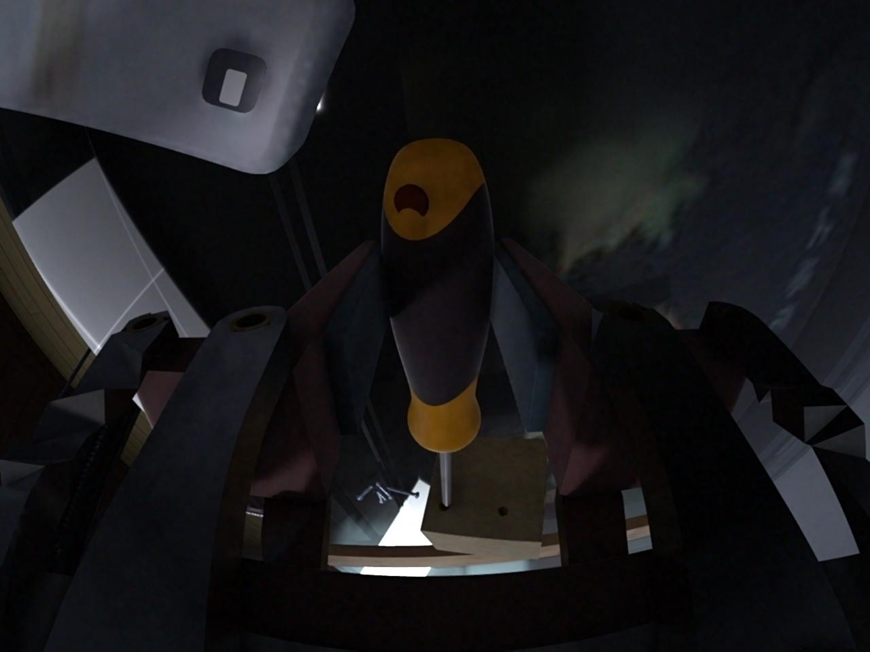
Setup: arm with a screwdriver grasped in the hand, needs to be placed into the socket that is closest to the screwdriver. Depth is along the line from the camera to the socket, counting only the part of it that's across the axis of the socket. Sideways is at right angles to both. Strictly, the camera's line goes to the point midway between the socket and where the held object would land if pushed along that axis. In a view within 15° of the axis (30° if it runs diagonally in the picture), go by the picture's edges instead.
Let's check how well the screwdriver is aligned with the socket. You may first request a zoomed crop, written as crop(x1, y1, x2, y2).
crop(390, 440, 490, 540)
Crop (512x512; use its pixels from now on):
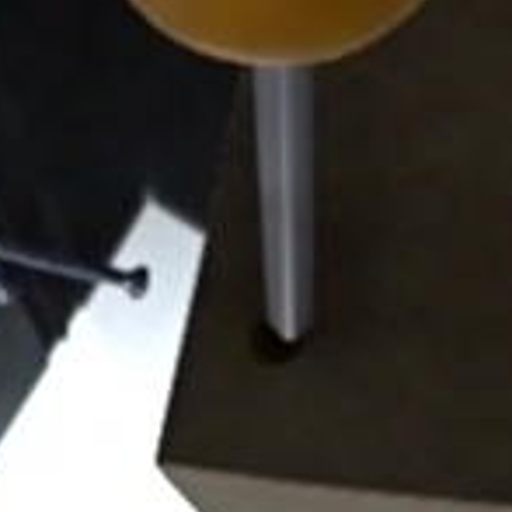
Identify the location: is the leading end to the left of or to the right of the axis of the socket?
Right
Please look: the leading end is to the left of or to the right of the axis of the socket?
Right
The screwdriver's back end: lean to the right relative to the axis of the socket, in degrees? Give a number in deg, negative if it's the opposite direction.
9
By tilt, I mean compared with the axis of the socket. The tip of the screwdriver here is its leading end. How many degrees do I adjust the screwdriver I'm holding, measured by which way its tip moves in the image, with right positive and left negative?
9°
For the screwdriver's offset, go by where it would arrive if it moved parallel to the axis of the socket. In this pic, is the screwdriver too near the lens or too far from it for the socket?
Too near
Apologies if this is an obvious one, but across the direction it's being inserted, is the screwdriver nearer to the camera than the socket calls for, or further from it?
nearer
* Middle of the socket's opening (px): [276, 338]
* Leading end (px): [291, 333]
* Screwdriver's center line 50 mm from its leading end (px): [287, 143]
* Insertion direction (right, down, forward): [0.20, 0.72, 0.67]
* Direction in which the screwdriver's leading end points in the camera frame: [0.03, 0.75, 0.66]
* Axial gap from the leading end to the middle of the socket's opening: 1.7 mm
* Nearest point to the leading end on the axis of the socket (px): [274, 333]
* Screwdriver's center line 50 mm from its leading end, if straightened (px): [200, 161]
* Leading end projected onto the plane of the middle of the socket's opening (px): [294, 337]
